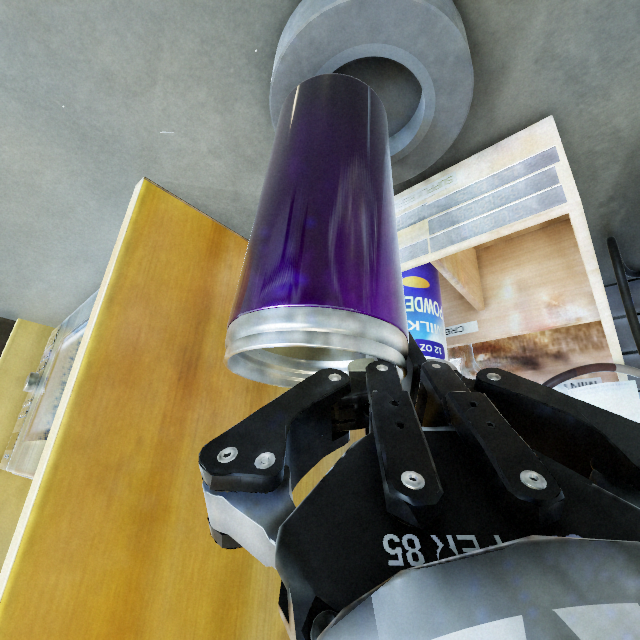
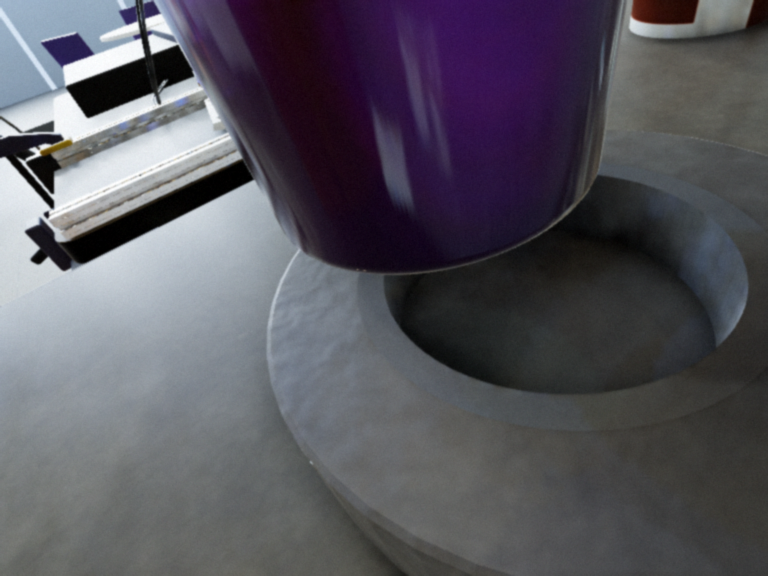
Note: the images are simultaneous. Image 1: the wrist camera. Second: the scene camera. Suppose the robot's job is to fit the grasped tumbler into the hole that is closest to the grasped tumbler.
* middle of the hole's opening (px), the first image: [367, 117]
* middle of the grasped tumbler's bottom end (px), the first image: [332, 126]
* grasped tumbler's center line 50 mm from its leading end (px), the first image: [328, 187]
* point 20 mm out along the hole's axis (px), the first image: [367, 138]
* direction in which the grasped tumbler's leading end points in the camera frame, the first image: [0.07, -0.92, 0.38]
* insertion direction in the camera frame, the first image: [0.05, -0.92, 0.40]
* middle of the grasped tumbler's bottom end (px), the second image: [429, 178]
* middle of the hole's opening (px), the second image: [541, 254]
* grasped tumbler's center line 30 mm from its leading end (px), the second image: [400, 27]
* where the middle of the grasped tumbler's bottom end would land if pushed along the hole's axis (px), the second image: [440, 248]
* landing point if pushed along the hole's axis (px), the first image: [333, 106]
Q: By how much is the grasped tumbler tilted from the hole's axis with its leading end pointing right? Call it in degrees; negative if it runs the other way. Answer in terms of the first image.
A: +1
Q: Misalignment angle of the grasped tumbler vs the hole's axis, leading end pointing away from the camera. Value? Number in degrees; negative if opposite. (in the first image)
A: -1
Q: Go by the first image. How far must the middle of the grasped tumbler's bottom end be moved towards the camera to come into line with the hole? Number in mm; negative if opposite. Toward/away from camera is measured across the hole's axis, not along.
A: -8.6
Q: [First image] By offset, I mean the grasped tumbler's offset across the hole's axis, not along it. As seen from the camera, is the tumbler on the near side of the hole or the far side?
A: near
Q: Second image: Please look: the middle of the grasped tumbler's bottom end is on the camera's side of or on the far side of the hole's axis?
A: far side
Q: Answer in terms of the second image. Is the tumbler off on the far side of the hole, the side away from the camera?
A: Yes
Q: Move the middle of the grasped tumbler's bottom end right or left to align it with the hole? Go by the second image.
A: right
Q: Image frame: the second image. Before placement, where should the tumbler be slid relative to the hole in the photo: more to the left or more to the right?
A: It should be slid more to the right.
